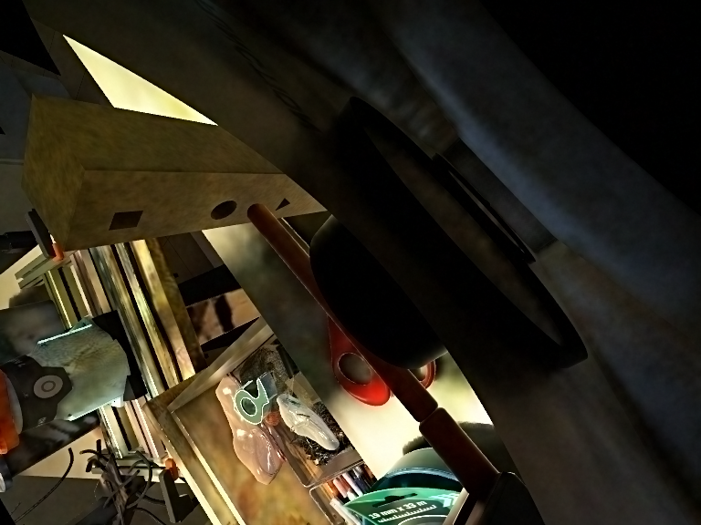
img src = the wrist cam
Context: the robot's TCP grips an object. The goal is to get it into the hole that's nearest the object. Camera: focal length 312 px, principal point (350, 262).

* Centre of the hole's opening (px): (224, 210)
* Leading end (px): (254, 209)
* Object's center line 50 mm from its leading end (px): (325, 293)
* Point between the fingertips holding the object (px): (516, 508)
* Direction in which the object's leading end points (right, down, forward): [-0.63, -0.69, 0.36]
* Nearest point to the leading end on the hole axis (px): (234, 224)
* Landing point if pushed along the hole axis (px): (243, 195)
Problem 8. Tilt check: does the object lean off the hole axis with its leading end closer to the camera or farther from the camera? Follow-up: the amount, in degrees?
Farther, 14 deg
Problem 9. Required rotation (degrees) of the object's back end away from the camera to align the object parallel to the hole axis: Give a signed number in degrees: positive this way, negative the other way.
14
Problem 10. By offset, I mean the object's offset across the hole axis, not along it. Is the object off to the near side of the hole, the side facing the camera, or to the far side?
near
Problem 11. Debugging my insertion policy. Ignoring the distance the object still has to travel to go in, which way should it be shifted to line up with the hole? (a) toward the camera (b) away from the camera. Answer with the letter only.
b
